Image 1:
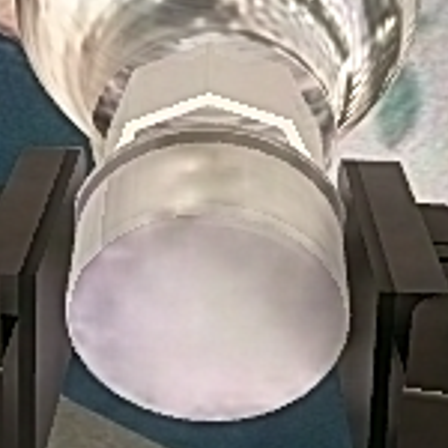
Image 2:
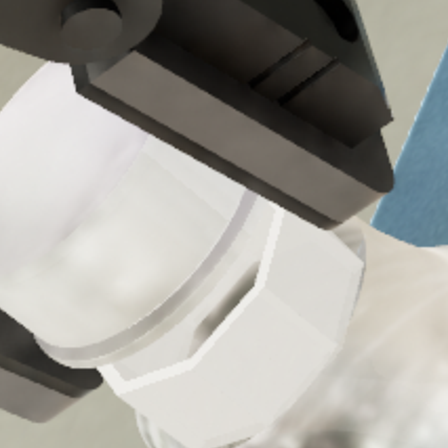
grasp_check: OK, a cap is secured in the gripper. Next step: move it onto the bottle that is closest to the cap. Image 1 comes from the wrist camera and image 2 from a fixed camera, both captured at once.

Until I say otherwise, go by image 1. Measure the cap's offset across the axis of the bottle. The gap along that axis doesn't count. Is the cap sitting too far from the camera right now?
Yes

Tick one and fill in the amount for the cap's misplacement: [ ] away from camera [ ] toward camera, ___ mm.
Away from camera, 4 mm
